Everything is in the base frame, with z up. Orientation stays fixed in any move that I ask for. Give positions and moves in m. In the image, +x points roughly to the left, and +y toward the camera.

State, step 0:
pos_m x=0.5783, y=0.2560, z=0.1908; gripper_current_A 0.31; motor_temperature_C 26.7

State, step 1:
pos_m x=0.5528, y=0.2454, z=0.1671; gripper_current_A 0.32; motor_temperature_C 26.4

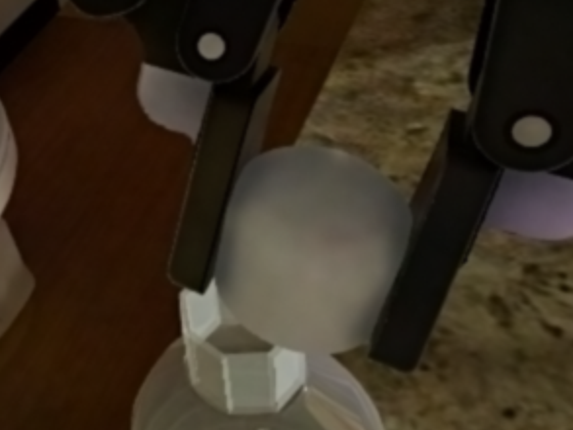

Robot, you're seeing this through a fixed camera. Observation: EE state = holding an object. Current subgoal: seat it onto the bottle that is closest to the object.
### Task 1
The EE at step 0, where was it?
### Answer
x=0.5783, y=0.2560, z=0.1908
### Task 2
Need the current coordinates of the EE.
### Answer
x=0.5528, y=0.2454, z=0.1671
